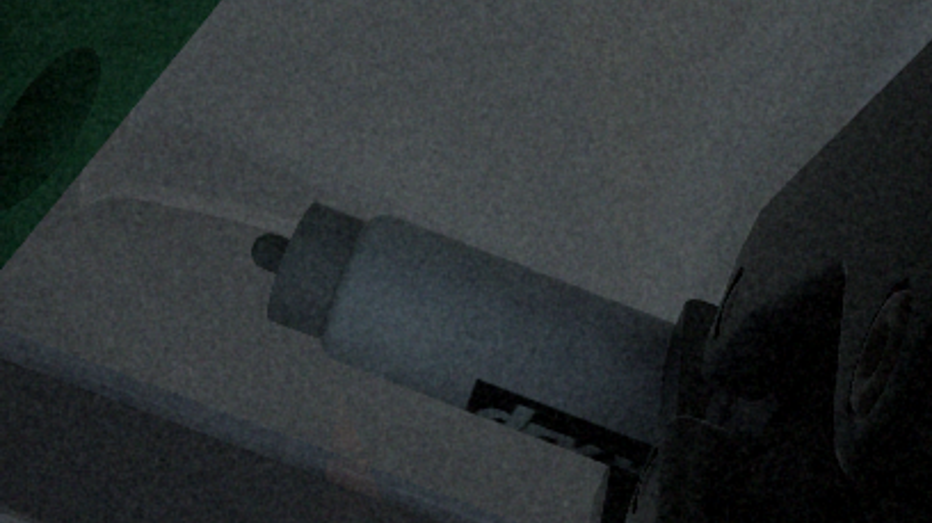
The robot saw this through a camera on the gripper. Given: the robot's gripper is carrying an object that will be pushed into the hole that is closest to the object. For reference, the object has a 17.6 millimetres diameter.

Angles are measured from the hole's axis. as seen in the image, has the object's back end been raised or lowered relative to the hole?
it's been raised.
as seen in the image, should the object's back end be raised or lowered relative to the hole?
it should be lowered.
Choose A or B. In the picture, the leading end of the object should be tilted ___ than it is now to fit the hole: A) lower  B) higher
B
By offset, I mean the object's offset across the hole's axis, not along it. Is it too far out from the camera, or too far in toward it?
Too far out from the camera, 3 mm.
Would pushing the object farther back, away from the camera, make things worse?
Yes
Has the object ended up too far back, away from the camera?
Yes
